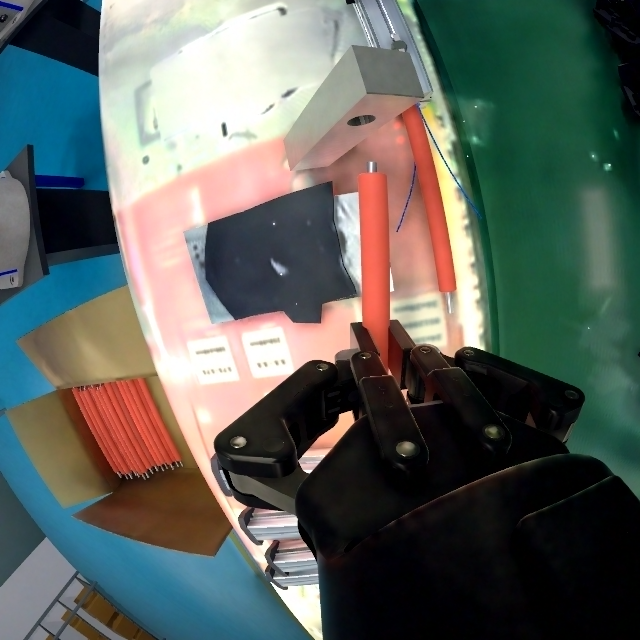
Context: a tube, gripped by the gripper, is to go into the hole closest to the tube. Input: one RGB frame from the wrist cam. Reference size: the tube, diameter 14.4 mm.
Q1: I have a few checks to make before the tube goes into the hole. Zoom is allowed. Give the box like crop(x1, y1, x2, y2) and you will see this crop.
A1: crop(270, 40, 480, 250)
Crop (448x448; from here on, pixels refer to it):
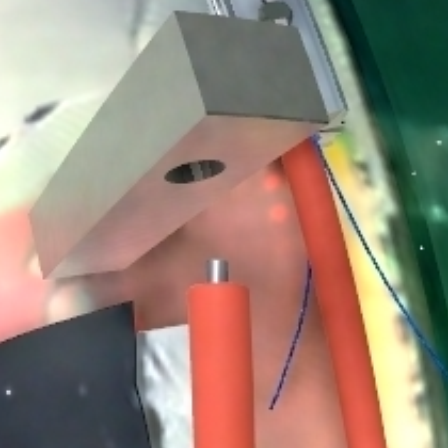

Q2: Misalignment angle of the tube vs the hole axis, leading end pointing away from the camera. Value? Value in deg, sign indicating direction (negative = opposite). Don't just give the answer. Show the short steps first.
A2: If it were straight, the tube would be seen about 78° from end-on
It's seen about 78° from end-on
Its rear end leans 78 - 78 = 0°
Final answer: 0

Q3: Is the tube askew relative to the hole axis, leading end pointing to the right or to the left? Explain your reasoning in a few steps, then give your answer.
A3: Leading end at [216, 260]
30 mm back along its center line: [222, 385]
If it were straight, that would be at [244, 383]
The difference has a component of 21.7 px to the left
At about 4.27 px/mm, that's 21.7 / 4.27 = 5.1 mm
Its rear end leans asin(5.1 / 30) = 10° that way, so its leading end points to the right
Final answer: right
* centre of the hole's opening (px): [195, 172]
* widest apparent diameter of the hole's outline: 62 px
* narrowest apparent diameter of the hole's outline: 20 px
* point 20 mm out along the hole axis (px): [214, 246]
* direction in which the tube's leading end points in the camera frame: [-0.05, -0.96, -0.28]
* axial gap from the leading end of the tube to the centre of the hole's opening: 24.4 mm
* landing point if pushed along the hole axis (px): [192, 167]
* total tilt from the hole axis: 10°
